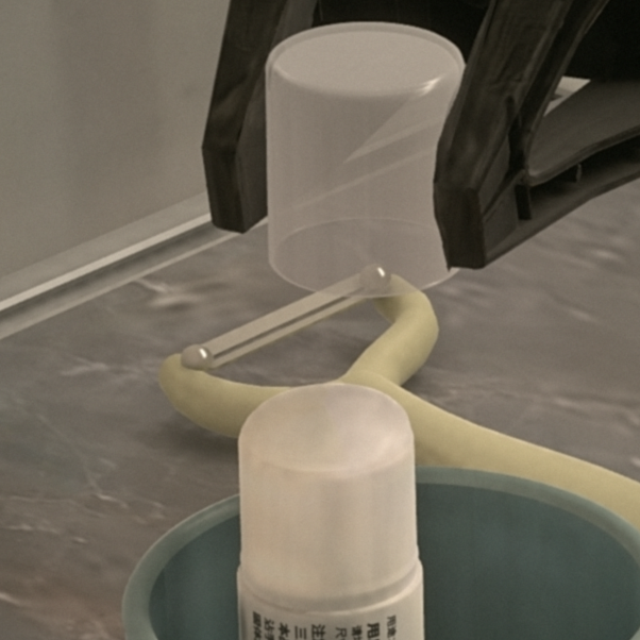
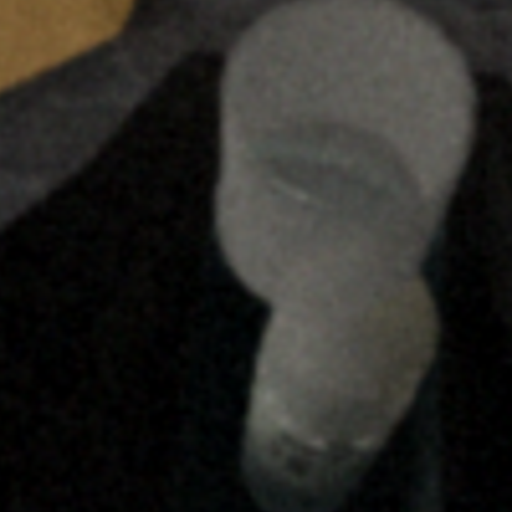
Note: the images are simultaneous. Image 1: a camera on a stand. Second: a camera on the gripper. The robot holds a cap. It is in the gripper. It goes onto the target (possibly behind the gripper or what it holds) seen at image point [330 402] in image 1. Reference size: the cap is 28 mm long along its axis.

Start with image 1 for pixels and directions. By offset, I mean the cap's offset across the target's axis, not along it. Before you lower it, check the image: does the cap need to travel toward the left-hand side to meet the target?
Yes
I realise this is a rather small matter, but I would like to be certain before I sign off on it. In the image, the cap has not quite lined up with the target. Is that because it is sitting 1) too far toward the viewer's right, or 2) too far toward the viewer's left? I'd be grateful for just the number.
1
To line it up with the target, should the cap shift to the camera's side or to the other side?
the other side
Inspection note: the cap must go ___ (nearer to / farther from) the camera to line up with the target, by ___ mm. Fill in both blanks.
Farther from, 6.6 mm
